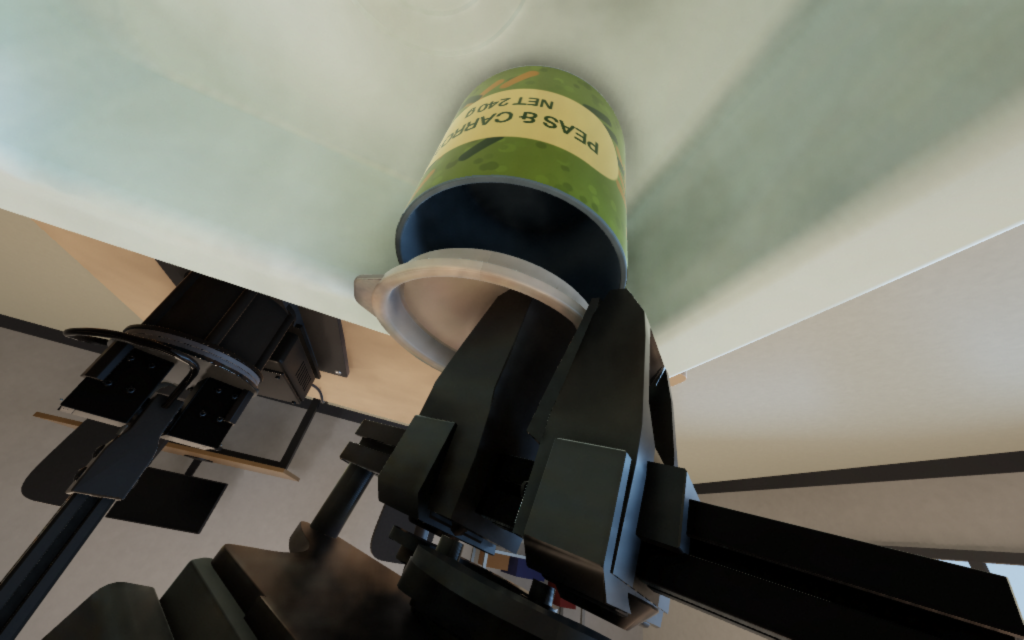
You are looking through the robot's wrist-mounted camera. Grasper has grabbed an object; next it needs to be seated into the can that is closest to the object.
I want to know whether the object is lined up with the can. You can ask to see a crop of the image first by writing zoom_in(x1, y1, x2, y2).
zoom_in(300, 0, 680, 380)
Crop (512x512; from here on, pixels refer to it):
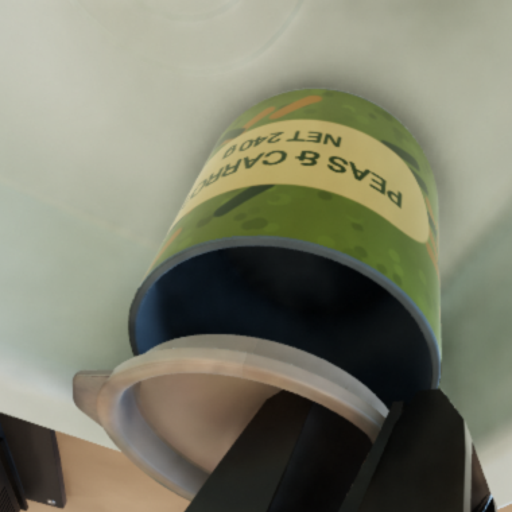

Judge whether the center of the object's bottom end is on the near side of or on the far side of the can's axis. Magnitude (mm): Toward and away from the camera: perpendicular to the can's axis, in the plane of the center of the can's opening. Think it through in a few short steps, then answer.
Leading end at x=264, y=430, can at x=279, y=377
Gap along the axis ≈ 7.0 mm
Pushed straight in, it lands at x=270, y=405
Its miss has a component of 29.8 px to the far side
Scale that way ≈ 2.86 px/mm
Offset = 29.8 / 2.86 = 10.4 mm
Answer: Far side, 10.4 mm

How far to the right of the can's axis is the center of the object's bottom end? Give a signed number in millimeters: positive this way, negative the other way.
-0.5

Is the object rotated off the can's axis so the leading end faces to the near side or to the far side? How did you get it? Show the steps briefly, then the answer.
If it were straight, the object would be seen about 57° from end-on
It's seen about 59° from end-on
Its rear end leans 59 - 57 = 2° to the far side, so its leading end points to the near side
Answer: Near side
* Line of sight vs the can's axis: 50°
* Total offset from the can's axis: 10.5 mm
